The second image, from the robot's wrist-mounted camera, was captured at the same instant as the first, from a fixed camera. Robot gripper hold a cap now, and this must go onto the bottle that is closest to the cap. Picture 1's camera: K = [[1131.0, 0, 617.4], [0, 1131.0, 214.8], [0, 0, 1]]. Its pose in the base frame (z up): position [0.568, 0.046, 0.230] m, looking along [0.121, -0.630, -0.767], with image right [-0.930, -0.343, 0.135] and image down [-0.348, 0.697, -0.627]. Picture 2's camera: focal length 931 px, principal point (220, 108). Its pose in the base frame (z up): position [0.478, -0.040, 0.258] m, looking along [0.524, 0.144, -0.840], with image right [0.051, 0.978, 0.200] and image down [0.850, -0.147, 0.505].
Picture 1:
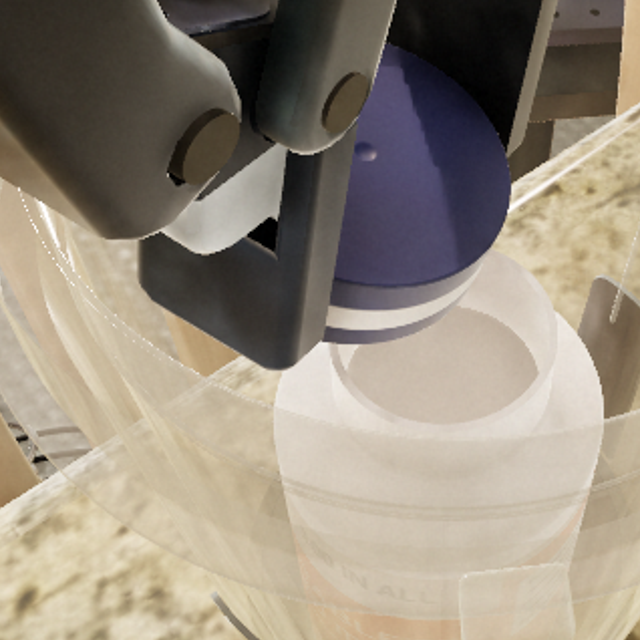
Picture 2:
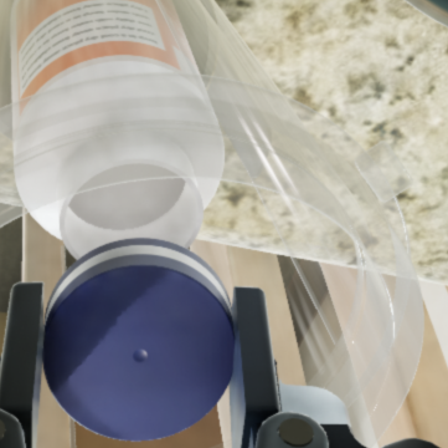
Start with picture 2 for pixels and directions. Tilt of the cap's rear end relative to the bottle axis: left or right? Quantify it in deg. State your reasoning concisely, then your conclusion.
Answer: Leading end at (139, 325)
10 mm back along its center line: (140, 347)
If it were straight, that would be at (145, 359)
The difference has a component of 3.2 px left
At about 4.93 px/mm, that's 3.2 / 4.93 = 0.6 mm
Its rear end leans asin(0.6 / 10) = 3° that way, so its leading end points right
Answer: 3 degrees left
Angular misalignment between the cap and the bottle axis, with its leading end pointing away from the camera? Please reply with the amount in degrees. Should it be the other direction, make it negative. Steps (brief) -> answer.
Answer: If it were straight, the cap would be seen about 44° from end-on
It's seen about 27° from end-on
Its rear end leans 44 - 27 = 17° closer to the camera, so its leading end points farther from the camera
Answer: 17
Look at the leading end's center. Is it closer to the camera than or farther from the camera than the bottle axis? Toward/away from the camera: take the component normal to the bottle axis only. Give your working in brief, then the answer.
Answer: Picture 2: leading end at (139, 325), bottle at (132, 219)
Picture 1: leading end at (337, 210), bottle at (445, 330)
Let g be the gap along the axis, d the offset away from picture 2's camera, and s the offset to the right in picture 2
s ≈ -2.8 mm
In picture 2 it looks 22.3 mm out along the axis: 0.61 g + 0.79 d + 0.01 s = 22.3
In picture 1 it looks -14.5 mm across the axis (right is positive): -0.93 d - 0.37 s = -14.5
Solving: g = 15.0 mm, d = 16.7 mm
Answer: Farther
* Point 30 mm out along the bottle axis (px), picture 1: (449, 191)
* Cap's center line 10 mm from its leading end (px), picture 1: (358, 167)
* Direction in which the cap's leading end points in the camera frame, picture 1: [-0.44, 0.55, 0.72]
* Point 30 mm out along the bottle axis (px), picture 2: (151, 314)
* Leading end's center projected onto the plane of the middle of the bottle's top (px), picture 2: (131, 279)
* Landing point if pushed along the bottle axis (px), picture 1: (343, 277)
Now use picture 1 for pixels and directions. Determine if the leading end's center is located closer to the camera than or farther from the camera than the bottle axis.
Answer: Farther
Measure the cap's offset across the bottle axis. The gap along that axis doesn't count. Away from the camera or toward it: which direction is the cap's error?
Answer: Away from the camera.
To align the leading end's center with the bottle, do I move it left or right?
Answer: Right
